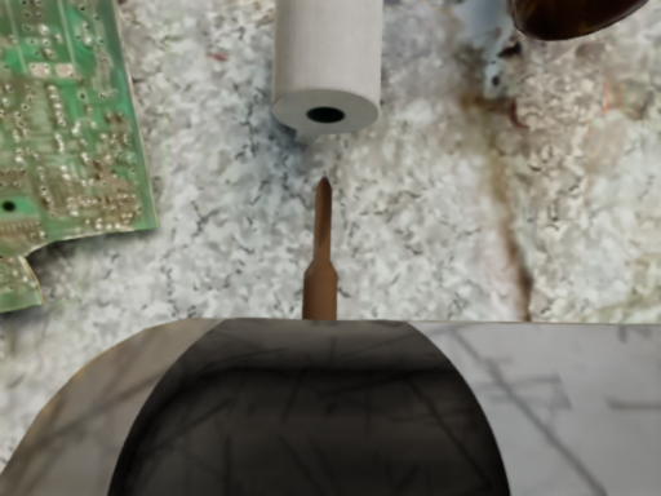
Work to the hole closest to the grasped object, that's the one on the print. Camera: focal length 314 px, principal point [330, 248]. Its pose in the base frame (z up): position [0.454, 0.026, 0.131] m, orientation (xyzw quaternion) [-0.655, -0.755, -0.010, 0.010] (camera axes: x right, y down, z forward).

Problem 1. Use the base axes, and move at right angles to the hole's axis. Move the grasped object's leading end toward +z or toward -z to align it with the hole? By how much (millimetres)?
6.0 mm -z
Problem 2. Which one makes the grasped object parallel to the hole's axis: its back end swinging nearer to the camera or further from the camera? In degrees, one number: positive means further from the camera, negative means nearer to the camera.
12
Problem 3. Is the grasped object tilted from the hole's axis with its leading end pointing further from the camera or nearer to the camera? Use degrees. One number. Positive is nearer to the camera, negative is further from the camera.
-12
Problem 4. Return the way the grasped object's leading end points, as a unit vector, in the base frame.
[-0.97, -0.10, -0.21]
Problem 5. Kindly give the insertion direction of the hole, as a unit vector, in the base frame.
[-0.99, -0.11, 0.00]
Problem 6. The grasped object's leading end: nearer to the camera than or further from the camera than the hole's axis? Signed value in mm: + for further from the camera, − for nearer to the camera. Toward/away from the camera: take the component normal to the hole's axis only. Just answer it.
-6.0
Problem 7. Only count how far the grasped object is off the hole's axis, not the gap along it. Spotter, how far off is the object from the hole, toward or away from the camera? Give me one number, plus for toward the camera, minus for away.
+6.0 mm
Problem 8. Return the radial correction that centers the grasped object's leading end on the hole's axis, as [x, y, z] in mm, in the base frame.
[0.0, -0.2, -6.0]
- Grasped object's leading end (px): [324, 168]
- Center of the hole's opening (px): [325, 115]
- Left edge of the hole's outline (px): [307, 114]
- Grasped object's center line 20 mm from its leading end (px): [322, 232]
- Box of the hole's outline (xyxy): [307, 107, 343, 122]
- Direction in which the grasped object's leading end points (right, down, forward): [0.03, -0.98, 0.21]
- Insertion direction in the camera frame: [0.03, -1.00, 0.00]
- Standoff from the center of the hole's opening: 18.5 mm
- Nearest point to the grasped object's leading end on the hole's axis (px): [324, 173]
